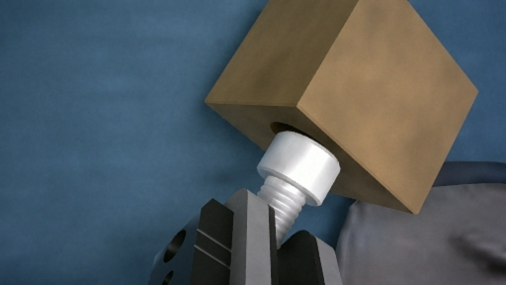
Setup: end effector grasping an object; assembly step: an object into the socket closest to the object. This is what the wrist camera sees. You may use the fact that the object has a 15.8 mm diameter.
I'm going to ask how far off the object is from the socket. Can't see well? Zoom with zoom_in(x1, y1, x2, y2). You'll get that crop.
zoom_in(230, 40, 420, 230)
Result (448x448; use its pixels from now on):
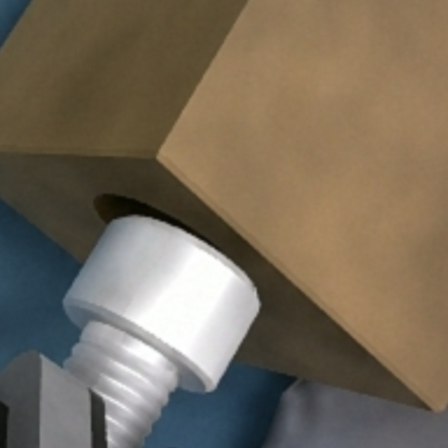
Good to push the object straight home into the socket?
No. Shift the object 0.27 cm to the left and 0.89 cm away from the viewer. Then push it straight in.
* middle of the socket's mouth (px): [165, 241]
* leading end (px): [188, 258]
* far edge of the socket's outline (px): [155, 260]
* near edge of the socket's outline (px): [177, 219]
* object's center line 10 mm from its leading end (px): [134, 349]
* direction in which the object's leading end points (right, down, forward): [0.51, -0.83, 0.23]
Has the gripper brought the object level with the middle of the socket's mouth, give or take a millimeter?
no
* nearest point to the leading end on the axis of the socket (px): [151, 265]
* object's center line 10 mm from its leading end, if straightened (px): [135, 350]
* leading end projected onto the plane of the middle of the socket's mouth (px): [203, 232]
